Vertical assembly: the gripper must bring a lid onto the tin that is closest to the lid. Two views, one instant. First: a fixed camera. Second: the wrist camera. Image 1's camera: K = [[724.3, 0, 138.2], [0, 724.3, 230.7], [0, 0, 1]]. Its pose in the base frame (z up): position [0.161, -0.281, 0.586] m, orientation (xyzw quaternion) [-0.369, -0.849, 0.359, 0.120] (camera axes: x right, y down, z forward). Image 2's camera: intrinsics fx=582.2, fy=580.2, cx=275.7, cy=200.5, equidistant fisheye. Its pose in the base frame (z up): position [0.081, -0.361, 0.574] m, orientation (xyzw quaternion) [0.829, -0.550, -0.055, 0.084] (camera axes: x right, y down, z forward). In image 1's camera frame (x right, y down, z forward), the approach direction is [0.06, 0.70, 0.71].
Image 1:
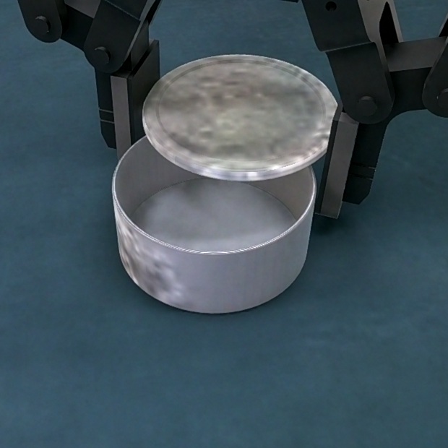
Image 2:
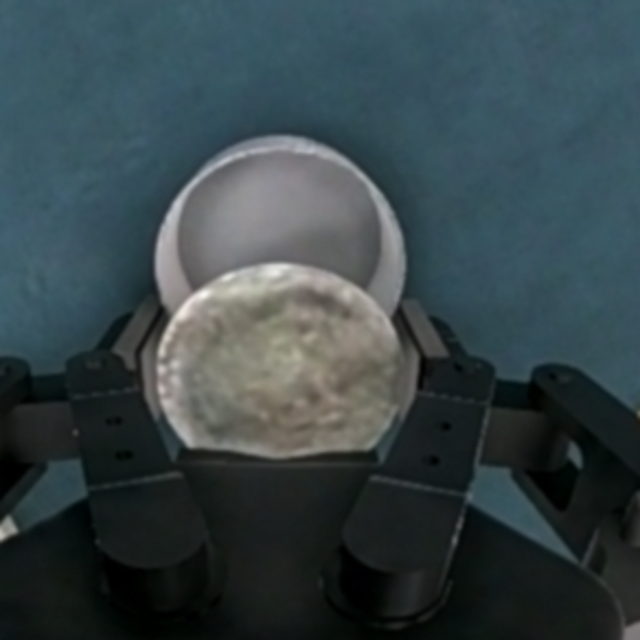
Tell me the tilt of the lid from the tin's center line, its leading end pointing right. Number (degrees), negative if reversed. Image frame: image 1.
-1

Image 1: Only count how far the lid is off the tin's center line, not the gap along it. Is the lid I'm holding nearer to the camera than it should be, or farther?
It's farther than it should be.

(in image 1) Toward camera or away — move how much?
25 mm toward the camera.

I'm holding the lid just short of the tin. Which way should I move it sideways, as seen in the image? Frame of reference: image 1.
Left.

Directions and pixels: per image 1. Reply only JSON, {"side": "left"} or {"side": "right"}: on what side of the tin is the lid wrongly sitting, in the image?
{"side": "right"}

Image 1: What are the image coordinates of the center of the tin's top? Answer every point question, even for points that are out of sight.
(212, 178)

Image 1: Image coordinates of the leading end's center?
(239, 116)

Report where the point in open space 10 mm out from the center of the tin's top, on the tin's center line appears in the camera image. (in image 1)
(213, 151)

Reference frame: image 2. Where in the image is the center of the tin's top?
(280, 272)

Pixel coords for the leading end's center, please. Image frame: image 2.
(280, 380)

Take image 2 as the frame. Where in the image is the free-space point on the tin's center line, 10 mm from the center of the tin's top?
(280, 287)

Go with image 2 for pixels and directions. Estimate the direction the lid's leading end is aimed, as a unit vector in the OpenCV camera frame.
[0.02, -0.20, 0.98]

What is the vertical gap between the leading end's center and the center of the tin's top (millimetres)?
3

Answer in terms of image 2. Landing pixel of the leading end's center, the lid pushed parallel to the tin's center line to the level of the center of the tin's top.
(280, 373)

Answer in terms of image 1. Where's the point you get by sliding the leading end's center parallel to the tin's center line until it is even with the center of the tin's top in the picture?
(238, 124)
